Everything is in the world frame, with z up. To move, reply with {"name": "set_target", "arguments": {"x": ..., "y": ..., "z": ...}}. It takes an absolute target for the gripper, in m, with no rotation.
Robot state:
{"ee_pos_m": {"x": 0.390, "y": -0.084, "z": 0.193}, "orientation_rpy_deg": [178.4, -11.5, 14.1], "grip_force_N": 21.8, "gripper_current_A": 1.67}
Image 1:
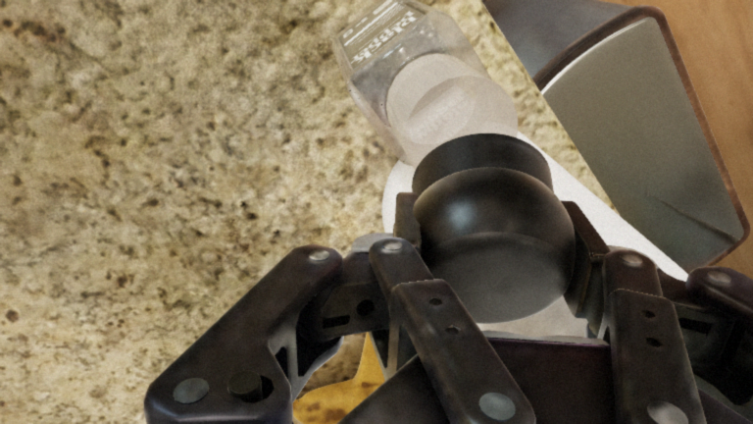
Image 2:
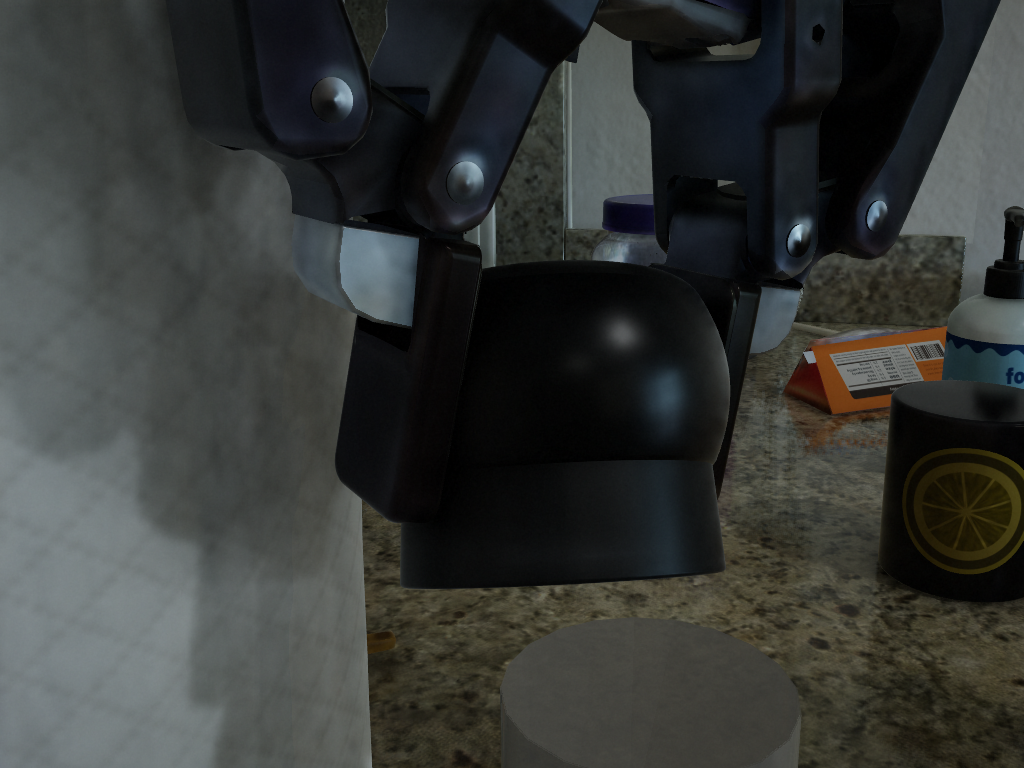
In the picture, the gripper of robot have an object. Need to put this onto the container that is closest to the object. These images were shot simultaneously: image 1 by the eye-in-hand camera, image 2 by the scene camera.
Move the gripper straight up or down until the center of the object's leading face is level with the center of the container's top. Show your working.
Now at {"x": 0.390, "y": -0.084, "z": 0.193}
Move by {"x": 0.000, "y": 0.000, "z": -0.012}
x: 0.390 + 0.000 = 0.390
y: -0.084 + 0.000 = -0.084
z: 0.193 - 0.012 = 0.181
So: {"name": "set_target", "arguments": {"x": 0.390, "y": -0.084, "z": 0.181}}
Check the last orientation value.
[178.4, -11.5, 14.1]
